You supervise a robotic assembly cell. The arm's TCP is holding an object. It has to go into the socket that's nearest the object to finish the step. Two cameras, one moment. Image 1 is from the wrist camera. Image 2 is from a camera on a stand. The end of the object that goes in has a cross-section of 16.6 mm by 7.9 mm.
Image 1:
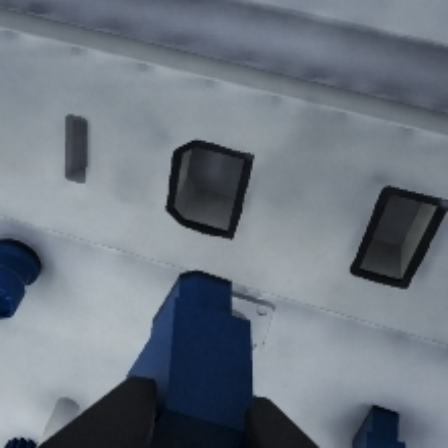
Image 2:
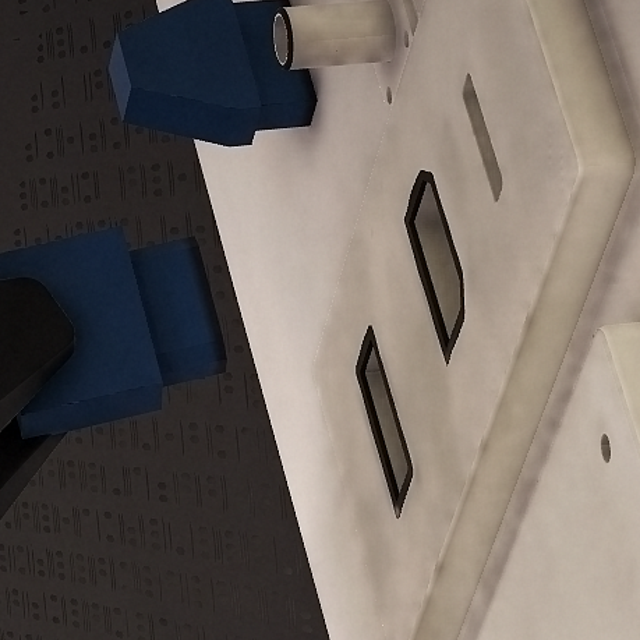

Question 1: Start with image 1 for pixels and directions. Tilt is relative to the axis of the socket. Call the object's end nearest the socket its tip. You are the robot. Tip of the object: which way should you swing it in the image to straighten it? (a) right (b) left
a
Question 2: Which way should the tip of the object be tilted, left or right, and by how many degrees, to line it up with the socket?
Right, 11 degrees
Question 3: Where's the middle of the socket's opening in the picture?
(206, 190)
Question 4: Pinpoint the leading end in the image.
(188, 304)
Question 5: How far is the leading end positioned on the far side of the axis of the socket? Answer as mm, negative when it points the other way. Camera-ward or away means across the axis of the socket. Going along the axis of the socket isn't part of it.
-1
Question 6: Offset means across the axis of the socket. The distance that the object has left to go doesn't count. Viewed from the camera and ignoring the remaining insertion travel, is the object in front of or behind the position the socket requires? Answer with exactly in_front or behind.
in_front
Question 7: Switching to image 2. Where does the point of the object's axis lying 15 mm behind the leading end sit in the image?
(93, 329)
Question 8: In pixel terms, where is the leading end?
(210, 301)
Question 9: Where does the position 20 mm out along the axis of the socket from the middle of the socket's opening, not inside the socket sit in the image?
(284, 273)
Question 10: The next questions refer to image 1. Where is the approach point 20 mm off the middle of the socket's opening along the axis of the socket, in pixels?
(180, 261)
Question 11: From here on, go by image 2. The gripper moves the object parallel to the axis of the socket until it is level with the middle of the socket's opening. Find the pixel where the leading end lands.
(431, 279)
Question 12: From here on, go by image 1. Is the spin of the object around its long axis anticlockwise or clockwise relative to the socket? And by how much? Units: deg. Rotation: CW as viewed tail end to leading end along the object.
clockwise, 15°
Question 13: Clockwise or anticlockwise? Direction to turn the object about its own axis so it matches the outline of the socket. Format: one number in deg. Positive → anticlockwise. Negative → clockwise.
15
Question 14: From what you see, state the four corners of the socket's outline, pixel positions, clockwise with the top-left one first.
(183, 143), (244, 159), (227, 233), (171, 217)
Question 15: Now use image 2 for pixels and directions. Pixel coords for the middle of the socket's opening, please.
(436, 258)
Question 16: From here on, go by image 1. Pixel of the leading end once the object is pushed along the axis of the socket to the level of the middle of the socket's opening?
(225, 192)
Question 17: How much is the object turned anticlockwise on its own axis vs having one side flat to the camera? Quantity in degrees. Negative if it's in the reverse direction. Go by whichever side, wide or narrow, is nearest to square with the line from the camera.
-20
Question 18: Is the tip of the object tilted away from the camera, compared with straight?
Yes
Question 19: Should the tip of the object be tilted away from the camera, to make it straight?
No
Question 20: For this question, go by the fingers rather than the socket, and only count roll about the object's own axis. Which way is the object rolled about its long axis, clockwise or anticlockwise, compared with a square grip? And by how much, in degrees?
clockwise, 15°
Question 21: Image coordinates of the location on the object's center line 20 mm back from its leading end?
(182, 415)
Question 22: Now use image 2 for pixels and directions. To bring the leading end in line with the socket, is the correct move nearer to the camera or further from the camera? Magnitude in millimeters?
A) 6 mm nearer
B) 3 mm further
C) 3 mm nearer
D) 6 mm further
C
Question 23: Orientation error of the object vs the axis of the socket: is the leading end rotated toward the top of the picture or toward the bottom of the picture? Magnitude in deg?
up, 7°
